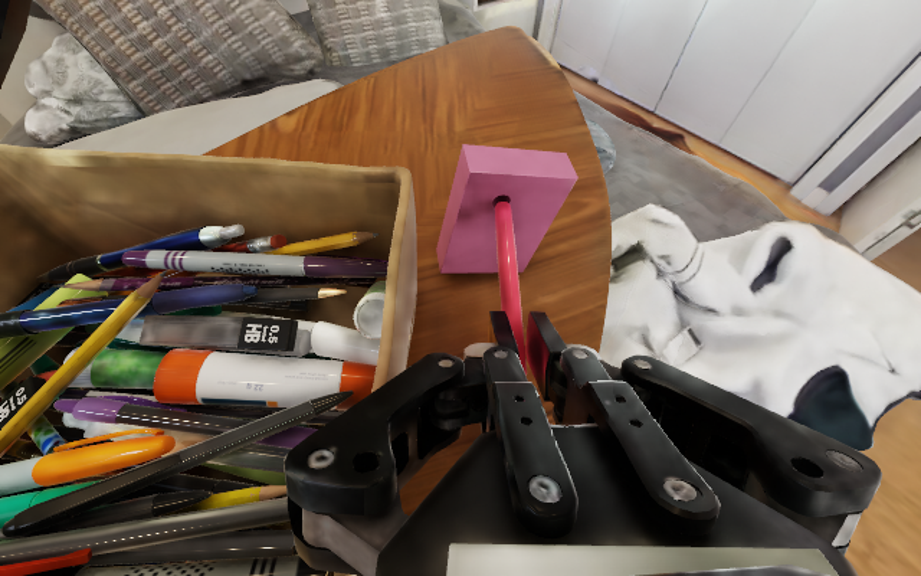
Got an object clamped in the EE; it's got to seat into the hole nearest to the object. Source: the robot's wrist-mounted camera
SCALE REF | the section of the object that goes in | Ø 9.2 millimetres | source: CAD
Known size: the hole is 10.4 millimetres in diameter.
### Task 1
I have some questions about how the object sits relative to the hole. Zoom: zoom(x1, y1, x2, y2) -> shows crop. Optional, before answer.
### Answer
zoom(440, 140, 590, 290)
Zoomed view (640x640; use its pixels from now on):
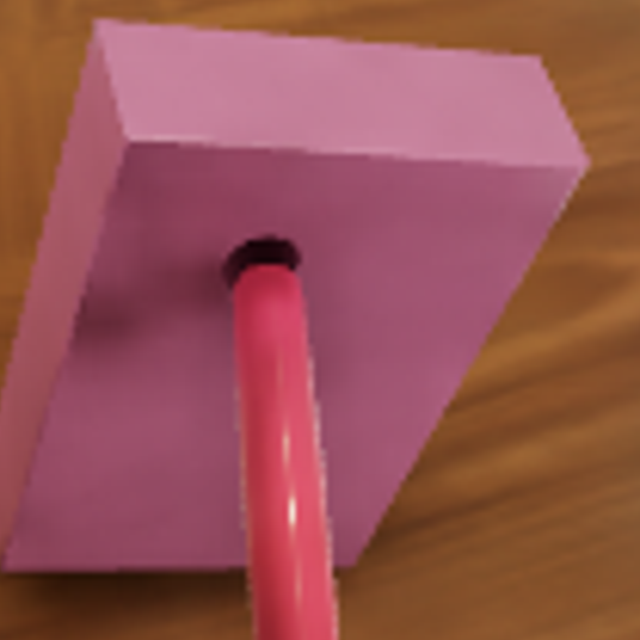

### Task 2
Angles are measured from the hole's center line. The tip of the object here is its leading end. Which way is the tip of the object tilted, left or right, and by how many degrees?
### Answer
Right, 8.8 degrees

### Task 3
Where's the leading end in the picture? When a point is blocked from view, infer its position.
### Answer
(266, 279)

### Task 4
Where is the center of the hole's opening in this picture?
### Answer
(261, 265)

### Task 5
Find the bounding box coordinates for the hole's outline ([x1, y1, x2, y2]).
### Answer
[222, 236, 299, 293]

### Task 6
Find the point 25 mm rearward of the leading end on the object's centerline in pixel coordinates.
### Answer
(278, 430)

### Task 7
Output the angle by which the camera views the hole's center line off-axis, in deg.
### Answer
47.3°

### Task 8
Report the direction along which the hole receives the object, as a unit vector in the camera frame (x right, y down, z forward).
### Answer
[-0.16, -0.83, 0.53]

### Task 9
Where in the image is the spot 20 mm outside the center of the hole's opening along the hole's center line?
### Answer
(295, 380)

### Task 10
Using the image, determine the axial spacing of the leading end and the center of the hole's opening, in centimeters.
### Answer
0.25 cm

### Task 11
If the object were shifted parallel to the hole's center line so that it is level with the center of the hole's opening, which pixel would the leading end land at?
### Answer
(261, 265)

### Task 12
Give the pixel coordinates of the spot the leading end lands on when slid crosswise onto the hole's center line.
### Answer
(265, 279)

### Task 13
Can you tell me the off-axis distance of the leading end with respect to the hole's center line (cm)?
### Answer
0.01 cm
